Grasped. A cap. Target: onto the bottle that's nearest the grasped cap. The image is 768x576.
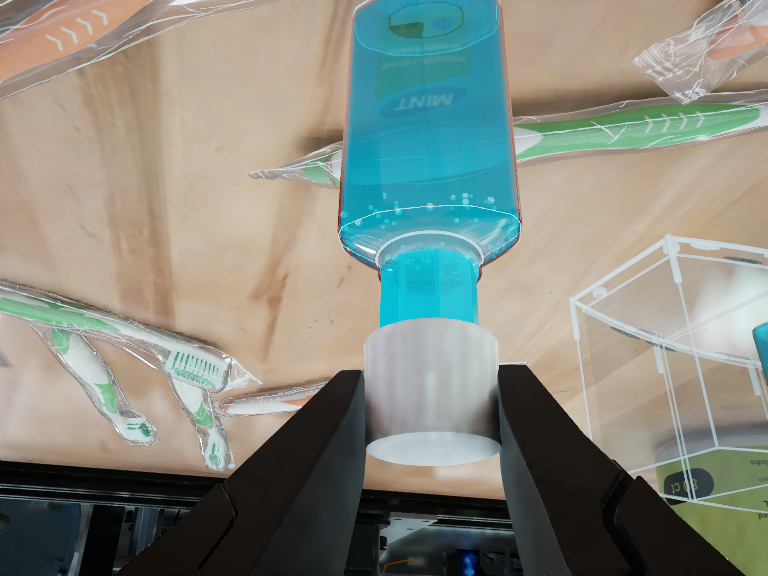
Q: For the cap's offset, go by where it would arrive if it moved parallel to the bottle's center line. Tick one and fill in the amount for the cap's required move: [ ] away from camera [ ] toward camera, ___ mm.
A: Away from camera, 2 mm
